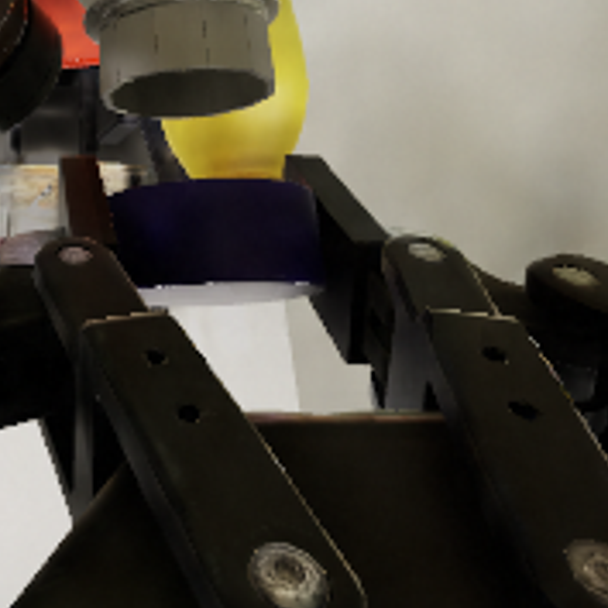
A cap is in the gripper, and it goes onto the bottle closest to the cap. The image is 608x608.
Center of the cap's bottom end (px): (200, 200)
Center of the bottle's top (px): (187, 95)
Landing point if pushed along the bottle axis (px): (189, 92)
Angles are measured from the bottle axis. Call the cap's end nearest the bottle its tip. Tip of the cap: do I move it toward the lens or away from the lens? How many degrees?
Toward the lens, 1.7°
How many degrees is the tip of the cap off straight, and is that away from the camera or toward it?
1.7°, away from the camera
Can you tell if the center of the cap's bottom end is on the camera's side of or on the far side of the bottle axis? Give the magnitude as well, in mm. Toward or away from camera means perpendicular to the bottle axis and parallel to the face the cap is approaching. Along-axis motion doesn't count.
Can't tell exactly from this view: probably between 5.0 mm to the camera's side and 5.0 mm to the far side. I'd look again from closer, or from another side.
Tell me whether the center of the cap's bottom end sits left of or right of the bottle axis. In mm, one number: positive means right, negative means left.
0.4
